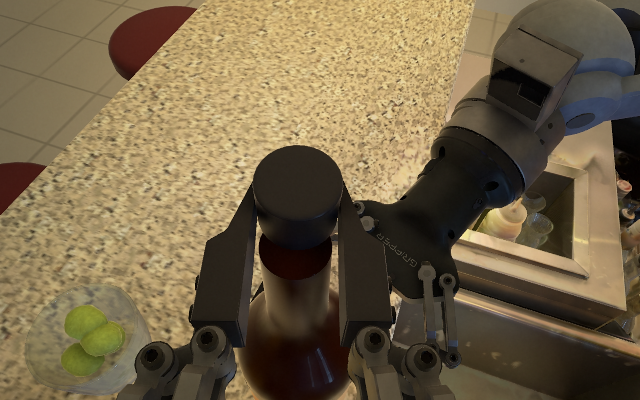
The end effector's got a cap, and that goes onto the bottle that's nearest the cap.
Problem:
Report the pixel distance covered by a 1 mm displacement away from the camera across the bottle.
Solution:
2.3

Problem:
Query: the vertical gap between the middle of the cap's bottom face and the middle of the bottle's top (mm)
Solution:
3 mm

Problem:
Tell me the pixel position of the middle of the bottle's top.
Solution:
(295, 244)

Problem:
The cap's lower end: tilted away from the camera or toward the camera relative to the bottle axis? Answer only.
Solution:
away

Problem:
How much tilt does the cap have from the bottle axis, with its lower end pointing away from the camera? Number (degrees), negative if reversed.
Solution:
5

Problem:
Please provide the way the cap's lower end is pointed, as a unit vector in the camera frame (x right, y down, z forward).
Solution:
[-0.05, 0.50, 0.86]

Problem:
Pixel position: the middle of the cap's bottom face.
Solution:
(297, 213)

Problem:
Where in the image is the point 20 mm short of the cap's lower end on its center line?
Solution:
(298, 185)

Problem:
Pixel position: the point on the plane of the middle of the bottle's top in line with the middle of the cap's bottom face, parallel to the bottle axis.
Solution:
(297, 217)

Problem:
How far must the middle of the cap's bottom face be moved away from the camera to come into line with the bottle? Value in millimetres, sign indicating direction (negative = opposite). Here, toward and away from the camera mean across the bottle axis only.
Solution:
-12

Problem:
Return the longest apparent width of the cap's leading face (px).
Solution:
80 px

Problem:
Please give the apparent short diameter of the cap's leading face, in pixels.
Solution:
70 px

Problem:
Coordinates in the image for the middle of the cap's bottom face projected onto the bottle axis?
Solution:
(295, 240)

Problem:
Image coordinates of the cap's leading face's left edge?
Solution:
(257, 214)
